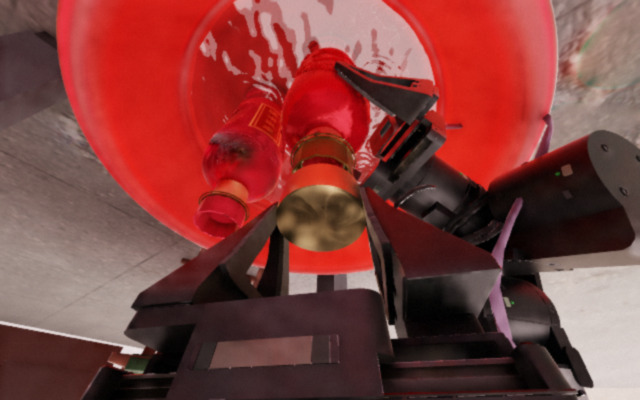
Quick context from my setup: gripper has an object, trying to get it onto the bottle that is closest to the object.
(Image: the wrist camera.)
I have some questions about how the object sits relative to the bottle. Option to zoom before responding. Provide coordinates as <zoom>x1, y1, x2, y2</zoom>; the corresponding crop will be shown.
<zoom>260, 130, 390, 260</zoom>
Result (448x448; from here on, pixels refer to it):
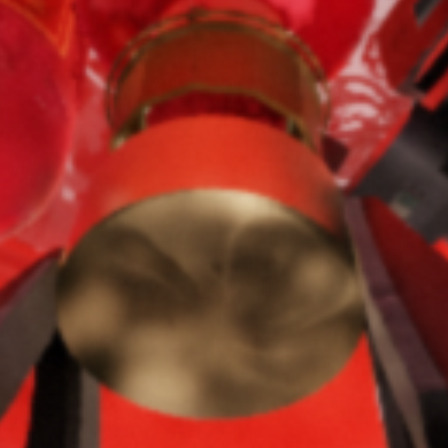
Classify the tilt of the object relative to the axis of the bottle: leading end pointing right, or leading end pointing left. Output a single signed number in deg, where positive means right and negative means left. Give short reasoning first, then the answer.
Leading end at (213, 233)
20 mm back along its center line: (210, 310)
If it were straight, that would be at (209, 323)
The difference has a component of 0.1 px right
At about 6.34 px/mm, that's 0.1 / 6.34 = 0.0 mm
Its rear end leans asin(0.0 / 20) = 0° that way
=> 0
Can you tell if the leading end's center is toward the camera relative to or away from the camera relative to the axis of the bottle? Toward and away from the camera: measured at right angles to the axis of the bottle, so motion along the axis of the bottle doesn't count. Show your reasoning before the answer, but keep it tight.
Leading end at (213, 233), bottle at (213, 173)
Gap along the axis ≈ 18.4 mm
Pushed straight on, it lands at (217, 165)
Its miss has a component of 7.8 px toward the camera
Scale that way ≈ 3.89 px/mm
Offset = 7.8 / 3.89 = 2.0 mm
=> Toward
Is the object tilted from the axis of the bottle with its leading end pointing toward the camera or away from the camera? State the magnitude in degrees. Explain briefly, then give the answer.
If it were straight, the object would be seen about 46° from end-on
It's seen about 37° from end-on
Its rear end leans 46 - 37 = 9° toward the camera, so its leading end points away from the camera
=> Away, 9 degrees
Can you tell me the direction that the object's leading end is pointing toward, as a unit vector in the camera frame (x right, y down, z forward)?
[0.03, -0.61, 0.79]
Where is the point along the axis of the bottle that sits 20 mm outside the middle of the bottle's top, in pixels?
(209, 247)
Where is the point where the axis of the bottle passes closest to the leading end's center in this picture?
(210, 241)
